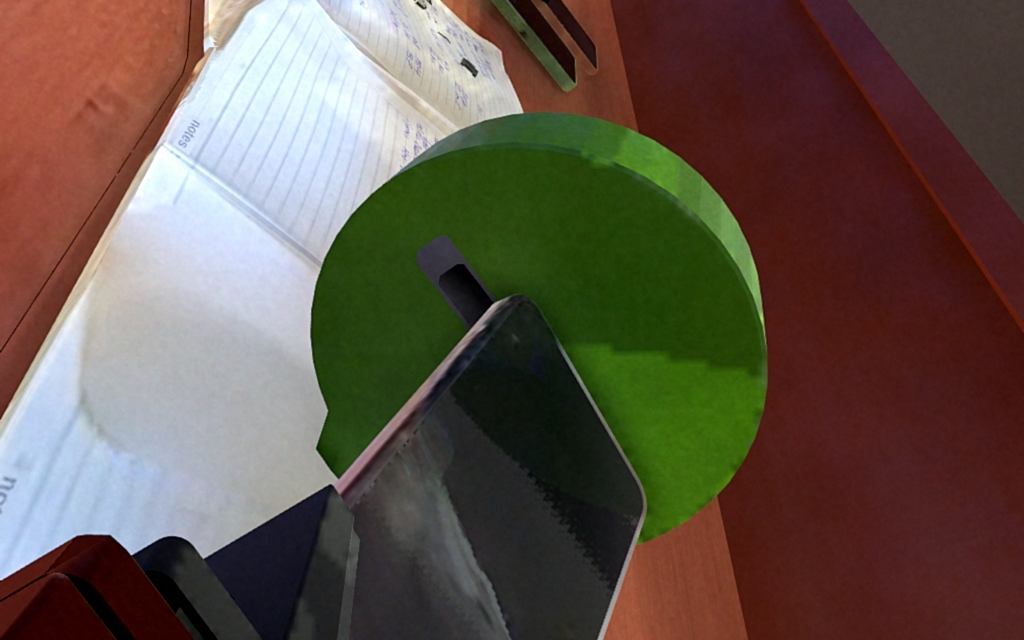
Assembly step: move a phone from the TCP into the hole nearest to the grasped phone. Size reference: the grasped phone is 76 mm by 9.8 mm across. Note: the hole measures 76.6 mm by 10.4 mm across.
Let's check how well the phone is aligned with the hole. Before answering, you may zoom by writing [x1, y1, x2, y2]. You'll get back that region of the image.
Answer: [340, 100, 880, 640]
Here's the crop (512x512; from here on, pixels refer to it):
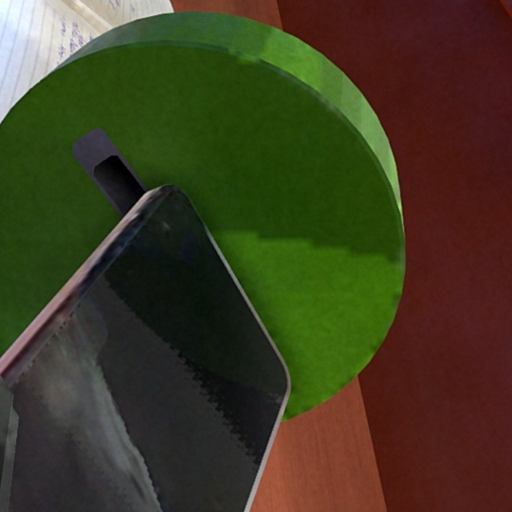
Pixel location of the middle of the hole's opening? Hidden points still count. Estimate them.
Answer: (177, 258)
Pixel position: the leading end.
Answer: (226, 284)
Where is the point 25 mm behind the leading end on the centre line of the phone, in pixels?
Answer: (201, 328)
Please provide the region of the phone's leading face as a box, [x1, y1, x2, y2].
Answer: [158, 184, 291, 376]
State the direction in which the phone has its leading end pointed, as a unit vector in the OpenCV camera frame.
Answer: [0.34, -0.42, 0.84]
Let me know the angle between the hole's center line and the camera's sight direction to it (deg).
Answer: 31
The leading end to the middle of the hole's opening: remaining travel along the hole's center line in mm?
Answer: 5.1 mm
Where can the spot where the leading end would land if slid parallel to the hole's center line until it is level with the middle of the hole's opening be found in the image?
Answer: (228, 275)
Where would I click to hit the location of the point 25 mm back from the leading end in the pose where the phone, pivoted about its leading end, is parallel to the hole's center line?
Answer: (213, 329)
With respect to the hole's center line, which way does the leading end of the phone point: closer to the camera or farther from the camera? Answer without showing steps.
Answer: Closer
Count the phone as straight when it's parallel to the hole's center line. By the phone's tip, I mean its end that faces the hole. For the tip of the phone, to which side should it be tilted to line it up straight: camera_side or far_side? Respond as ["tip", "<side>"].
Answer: ["tip", "far_side"]
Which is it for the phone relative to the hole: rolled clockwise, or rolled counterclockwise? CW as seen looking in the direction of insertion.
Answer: Clockwise
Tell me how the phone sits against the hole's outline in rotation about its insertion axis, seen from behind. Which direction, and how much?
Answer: Clockwise, 6 degrees
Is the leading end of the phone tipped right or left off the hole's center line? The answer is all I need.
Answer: Right
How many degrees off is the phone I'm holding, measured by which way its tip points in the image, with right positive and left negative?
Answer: 7°
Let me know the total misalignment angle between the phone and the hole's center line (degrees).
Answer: 8
